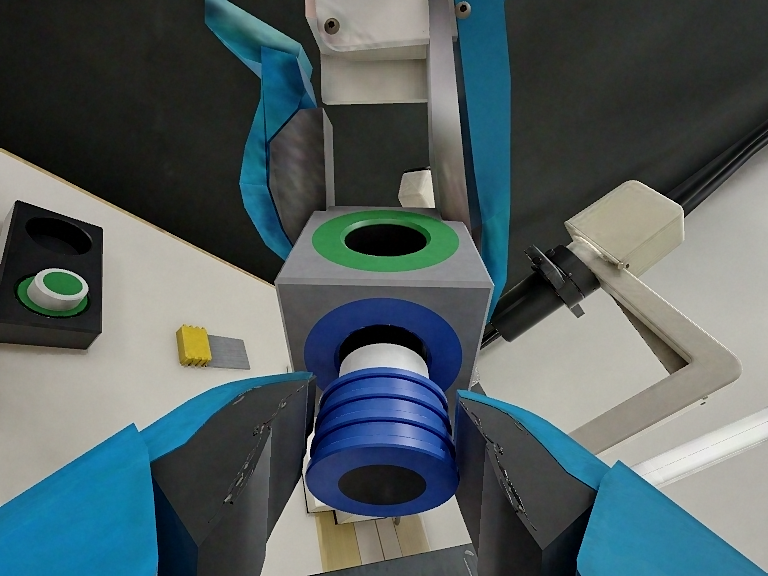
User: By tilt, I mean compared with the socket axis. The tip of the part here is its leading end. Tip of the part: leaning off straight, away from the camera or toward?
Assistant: Toward

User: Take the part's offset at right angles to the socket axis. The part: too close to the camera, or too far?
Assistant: Too far

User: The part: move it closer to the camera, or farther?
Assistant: Closer

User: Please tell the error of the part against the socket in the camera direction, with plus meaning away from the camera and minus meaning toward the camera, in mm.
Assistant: +2.6 mm
